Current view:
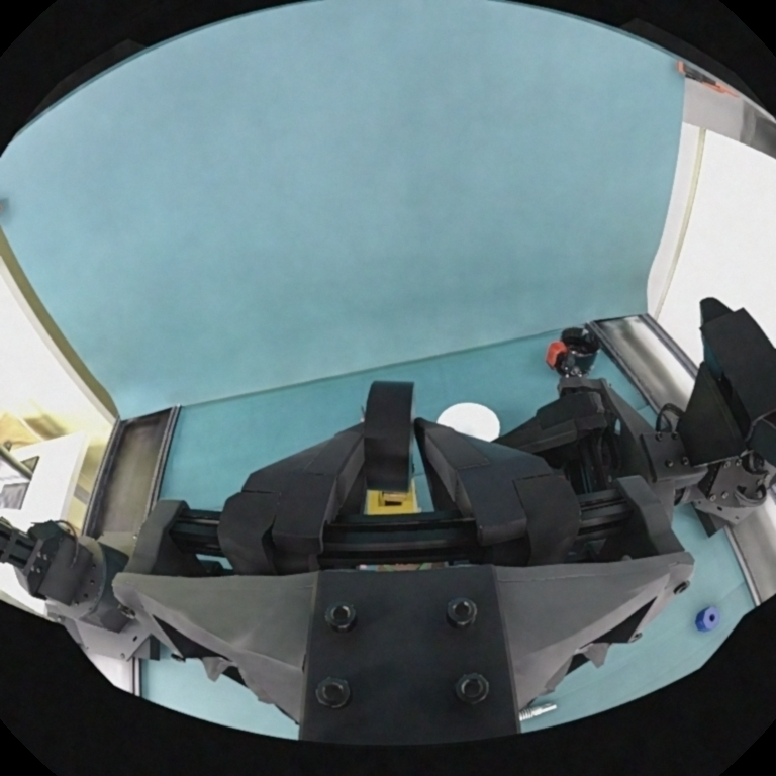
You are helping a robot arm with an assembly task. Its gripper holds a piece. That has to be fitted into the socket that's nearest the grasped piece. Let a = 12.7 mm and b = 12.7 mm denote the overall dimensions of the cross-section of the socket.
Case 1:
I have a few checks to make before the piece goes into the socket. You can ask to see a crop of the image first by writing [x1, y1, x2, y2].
[360, 430, 470, 540]
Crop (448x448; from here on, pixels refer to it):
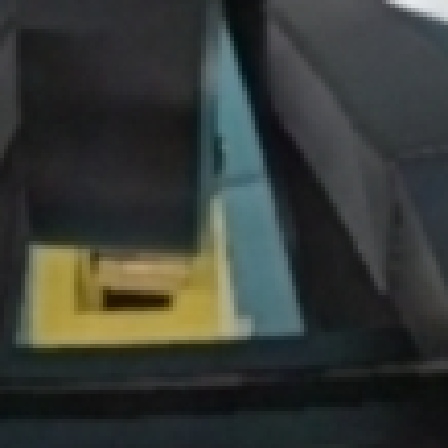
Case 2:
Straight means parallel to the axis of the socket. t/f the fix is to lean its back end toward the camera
true
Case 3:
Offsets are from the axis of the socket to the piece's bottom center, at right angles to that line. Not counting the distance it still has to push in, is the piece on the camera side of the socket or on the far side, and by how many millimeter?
On the camera side, 2 mm.
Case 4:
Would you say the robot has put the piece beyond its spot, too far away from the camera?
No
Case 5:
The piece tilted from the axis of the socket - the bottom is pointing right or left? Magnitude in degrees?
Left, 5°
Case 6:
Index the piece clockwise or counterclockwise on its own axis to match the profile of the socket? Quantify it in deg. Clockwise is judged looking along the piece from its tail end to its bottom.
Counterclockwise, 5°
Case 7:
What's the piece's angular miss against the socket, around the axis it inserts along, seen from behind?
5 degrees clockwise
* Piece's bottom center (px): (148,260)
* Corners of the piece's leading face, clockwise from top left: (113,223), (192,228), (185,297), (104,291)
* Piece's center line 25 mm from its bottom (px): (142,157)
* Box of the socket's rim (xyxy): [78, 224, 172, 311]
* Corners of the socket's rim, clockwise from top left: (81,228), (172,224), (172,308), (78,311)
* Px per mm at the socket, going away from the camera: 6.3
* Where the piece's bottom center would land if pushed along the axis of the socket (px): (152,276)
